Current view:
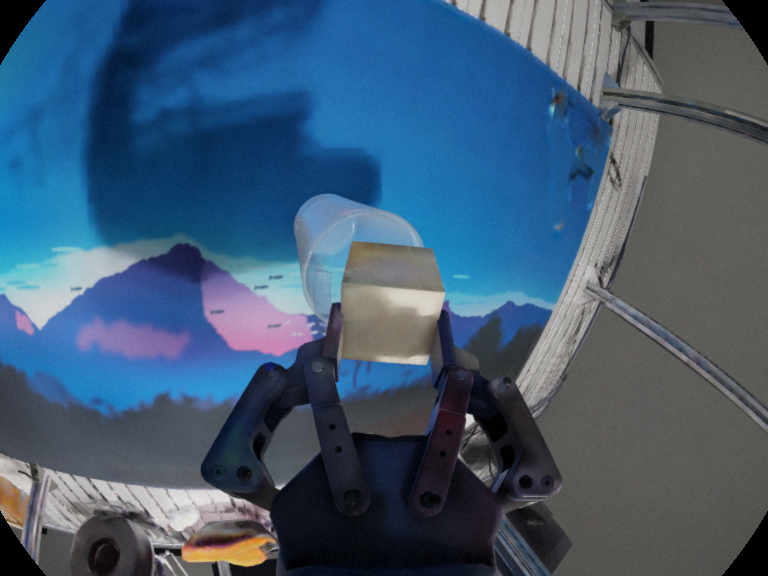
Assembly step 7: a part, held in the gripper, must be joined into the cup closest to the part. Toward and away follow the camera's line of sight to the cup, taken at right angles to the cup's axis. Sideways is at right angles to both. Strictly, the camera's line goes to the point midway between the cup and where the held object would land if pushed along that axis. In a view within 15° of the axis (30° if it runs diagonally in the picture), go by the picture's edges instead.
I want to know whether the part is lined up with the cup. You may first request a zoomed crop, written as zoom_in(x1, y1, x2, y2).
zoom_in(230, 130, 480, 380)
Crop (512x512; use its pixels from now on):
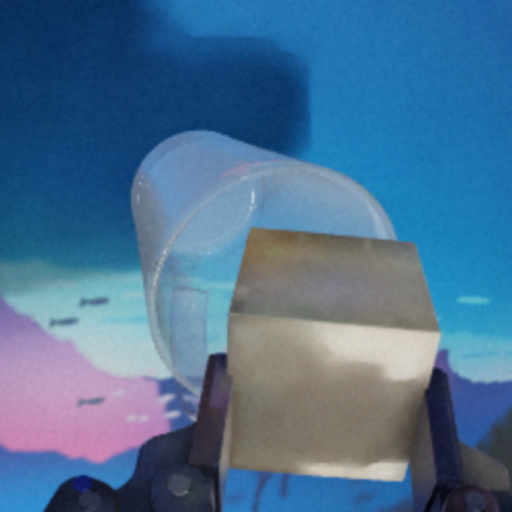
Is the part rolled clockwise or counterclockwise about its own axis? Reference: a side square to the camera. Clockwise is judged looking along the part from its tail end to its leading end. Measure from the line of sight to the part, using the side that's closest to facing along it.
Clockwise
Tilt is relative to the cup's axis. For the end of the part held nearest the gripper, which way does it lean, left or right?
left
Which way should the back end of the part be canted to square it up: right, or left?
It should be canted right.
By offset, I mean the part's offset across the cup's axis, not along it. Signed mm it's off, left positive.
-8.3 mm
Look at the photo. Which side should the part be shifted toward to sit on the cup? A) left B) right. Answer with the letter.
A
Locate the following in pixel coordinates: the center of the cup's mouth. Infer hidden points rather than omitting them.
(284, 298)
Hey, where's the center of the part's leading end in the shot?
(324, 305)
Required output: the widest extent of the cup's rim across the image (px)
257
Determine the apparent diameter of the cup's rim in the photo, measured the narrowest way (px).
217
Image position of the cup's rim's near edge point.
(201, 209)
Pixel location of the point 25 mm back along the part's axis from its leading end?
(324, 350)
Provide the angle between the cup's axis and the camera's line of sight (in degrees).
32.9
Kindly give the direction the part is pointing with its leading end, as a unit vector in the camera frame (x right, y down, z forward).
[0.01, -0.53, 0.85]
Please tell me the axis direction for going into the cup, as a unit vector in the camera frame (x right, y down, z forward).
[-0.39, -0.45, 0.80]
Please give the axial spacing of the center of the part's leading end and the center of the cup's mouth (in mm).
13.0
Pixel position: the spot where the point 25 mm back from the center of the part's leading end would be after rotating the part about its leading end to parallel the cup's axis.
(360, 342)
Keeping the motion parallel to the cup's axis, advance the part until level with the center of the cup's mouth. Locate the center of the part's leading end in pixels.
(309, 289)
